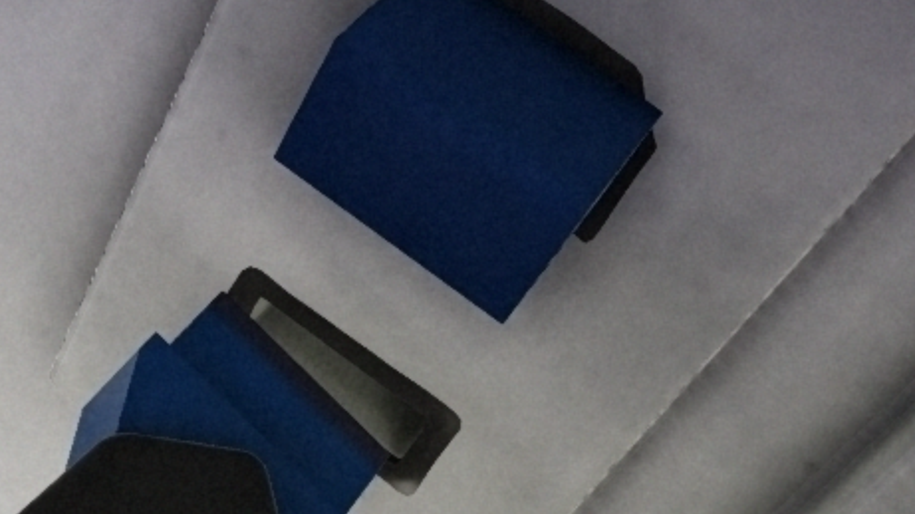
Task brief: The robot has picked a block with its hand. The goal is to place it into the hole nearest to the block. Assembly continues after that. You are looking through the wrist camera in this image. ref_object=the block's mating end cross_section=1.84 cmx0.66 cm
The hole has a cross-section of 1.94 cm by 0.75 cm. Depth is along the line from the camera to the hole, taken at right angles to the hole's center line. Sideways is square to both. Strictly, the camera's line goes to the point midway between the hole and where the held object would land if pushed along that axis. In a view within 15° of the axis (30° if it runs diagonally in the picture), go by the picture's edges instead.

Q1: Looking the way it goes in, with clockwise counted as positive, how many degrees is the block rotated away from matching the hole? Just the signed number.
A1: +12

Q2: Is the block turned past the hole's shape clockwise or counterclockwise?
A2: clockwise

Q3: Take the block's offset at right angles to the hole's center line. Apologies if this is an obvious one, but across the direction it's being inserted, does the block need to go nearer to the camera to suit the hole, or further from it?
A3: further
